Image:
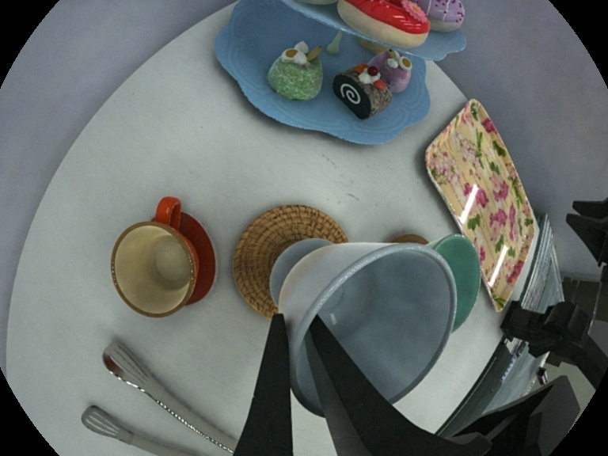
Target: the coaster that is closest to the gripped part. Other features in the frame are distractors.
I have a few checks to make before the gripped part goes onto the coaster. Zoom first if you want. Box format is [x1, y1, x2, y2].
[140, 120, 400, 380]
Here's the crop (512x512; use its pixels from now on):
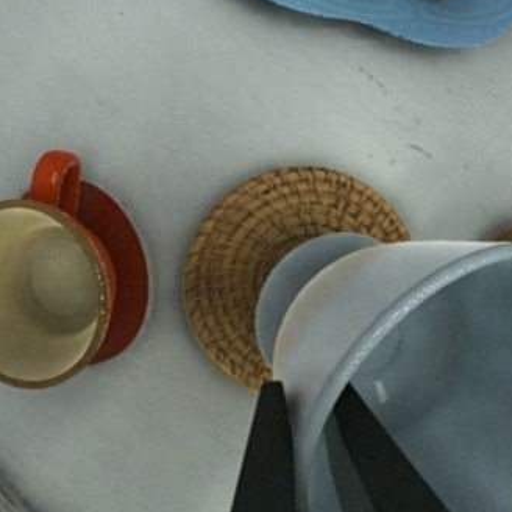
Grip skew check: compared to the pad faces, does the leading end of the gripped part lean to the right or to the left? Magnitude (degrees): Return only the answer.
6.0° left
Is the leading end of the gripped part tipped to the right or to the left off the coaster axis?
Left
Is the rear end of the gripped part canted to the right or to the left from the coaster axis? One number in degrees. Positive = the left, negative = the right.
-5.2
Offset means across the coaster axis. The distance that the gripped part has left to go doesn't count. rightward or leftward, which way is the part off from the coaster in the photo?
rightward
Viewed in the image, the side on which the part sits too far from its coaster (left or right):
Right
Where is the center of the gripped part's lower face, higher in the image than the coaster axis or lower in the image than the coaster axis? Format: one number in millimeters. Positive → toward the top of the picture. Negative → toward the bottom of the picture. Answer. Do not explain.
-6.5
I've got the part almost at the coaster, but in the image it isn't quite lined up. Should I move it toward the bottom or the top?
top
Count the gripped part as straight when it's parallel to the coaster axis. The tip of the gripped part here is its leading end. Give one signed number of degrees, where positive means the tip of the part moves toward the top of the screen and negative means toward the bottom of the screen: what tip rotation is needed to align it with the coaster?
-5.7
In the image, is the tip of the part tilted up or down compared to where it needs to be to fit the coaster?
up
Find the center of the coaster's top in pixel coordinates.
[307, 289]
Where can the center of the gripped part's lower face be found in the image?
[340, 317]
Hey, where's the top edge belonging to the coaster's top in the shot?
[307, 166]
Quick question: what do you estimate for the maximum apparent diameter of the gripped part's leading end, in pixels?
169
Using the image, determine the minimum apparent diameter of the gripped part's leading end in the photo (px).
151
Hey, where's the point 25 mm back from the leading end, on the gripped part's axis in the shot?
[366, 339]
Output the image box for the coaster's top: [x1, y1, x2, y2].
[184, 167, 419, 401]
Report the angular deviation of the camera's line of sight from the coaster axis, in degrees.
13.8
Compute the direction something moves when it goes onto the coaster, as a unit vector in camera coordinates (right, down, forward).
[-0.22, 0.02, 0.98]
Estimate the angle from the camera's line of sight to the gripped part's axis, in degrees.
26.9
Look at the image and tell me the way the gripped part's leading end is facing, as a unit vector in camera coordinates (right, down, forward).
[-0.31, -0.08, 0.95]
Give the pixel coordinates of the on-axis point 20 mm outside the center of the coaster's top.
[317, 296]
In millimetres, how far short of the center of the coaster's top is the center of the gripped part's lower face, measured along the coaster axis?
Can't tell exactly when looking along the axis: roughly 29 to 50 mm. A side view would help.
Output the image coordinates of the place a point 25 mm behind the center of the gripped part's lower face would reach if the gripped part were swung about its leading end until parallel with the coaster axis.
[359, 332]
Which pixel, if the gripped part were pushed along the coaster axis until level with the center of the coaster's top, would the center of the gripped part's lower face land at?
[322, 303]
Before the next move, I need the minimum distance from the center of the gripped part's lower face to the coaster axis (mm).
9.3
